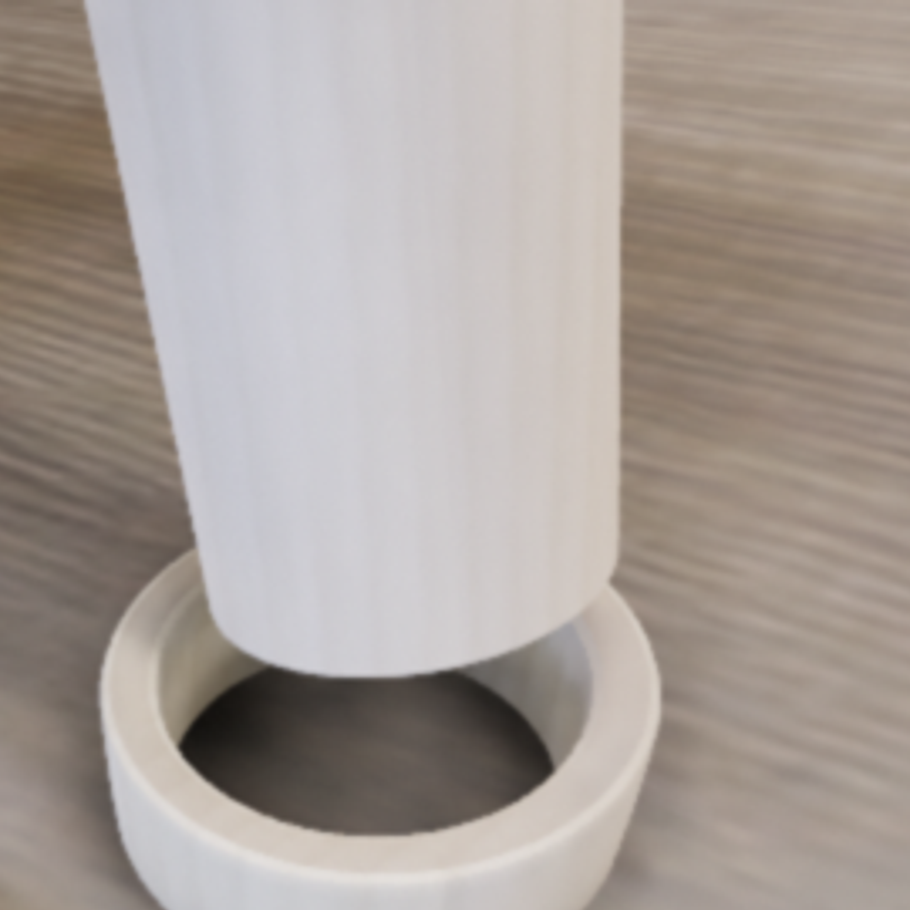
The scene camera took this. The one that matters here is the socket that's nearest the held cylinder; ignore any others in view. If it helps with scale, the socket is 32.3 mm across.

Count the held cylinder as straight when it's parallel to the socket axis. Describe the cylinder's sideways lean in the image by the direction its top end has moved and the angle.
Left, 9°
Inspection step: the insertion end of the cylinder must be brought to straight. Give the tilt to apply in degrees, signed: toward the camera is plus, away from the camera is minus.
-11°
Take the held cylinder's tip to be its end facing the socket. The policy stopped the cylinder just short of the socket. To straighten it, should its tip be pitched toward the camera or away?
Its tip should be pitched away from the camera.
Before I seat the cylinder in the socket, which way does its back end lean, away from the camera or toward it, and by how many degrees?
Away from the camera, by 11 degrees.
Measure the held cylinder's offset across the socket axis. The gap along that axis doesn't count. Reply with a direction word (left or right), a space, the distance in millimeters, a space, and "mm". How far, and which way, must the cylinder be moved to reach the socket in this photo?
left 2.1 mm
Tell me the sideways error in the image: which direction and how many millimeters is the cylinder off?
Right, 2.1 mm
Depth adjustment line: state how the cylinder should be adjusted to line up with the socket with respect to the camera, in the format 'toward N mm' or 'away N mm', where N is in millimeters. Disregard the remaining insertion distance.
toward 5.8 mm
